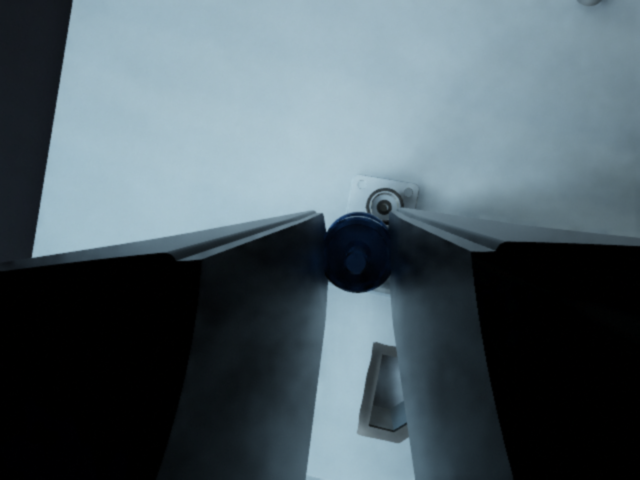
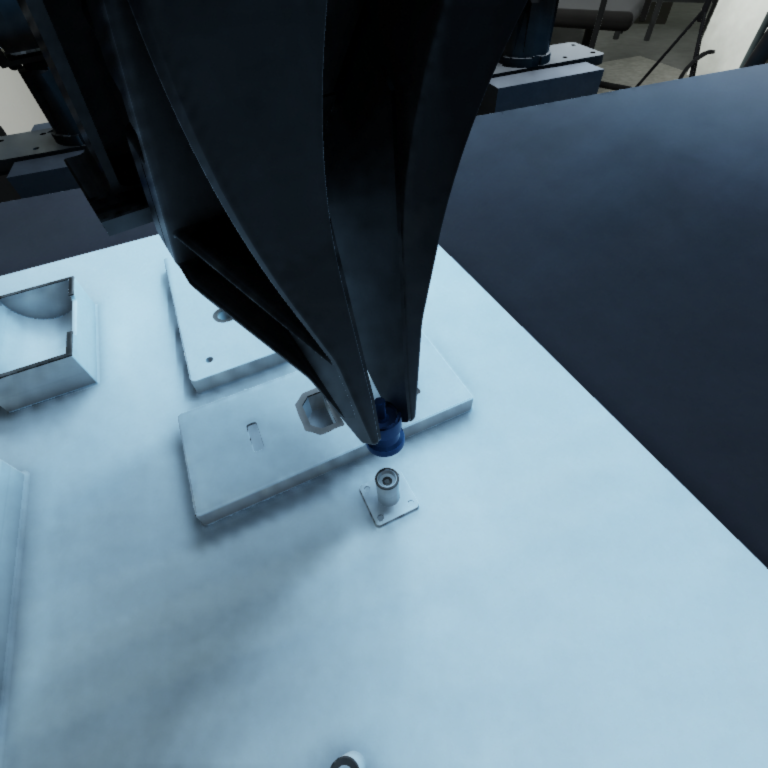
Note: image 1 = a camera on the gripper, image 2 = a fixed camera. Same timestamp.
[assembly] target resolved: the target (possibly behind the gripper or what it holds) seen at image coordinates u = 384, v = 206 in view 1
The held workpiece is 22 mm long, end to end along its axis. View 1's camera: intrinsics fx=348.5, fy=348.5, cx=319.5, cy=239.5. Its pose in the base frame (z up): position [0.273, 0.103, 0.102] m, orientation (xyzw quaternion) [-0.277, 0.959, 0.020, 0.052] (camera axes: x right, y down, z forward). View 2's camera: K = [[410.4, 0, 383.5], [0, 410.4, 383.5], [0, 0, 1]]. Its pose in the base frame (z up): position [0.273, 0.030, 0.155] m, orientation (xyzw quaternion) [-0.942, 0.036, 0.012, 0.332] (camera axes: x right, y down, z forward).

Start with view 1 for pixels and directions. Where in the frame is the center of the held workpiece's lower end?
(358, 245)

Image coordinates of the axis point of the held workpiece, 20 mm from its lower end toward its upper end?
(355, 261)

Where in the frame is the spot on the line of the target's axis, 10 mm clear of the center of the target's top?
(388, 202)

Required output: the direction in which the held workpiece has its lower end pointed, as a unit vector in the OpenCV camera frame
[0.13, -0.10, 0.99]

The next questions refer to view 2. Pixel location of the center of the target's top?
(387, 478)

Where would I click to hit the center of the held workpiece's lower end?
(385, 441)

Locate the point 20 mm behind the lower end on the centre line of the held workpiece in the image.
(379, 404)

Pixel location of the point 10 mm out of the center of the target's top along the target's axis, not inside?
(385, 464)

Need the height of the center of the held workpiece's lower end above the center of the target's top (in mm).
8 mm

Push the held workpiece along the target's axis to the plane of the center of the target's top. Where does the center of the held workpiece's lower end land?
(386, 452)

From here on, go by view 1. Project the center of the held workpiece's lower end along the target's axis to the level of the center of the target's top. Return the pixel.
(358, 244)

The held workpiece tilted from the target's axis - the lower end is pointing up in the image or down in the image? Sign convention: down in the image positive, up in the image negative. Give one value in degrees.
-5.3

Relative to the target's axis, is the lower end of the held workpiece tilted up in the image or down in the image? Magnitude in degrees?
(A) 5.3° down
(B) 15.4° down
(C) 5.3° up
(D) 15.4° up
C

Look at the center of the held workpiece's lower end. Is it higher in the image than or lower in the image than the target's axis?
lower
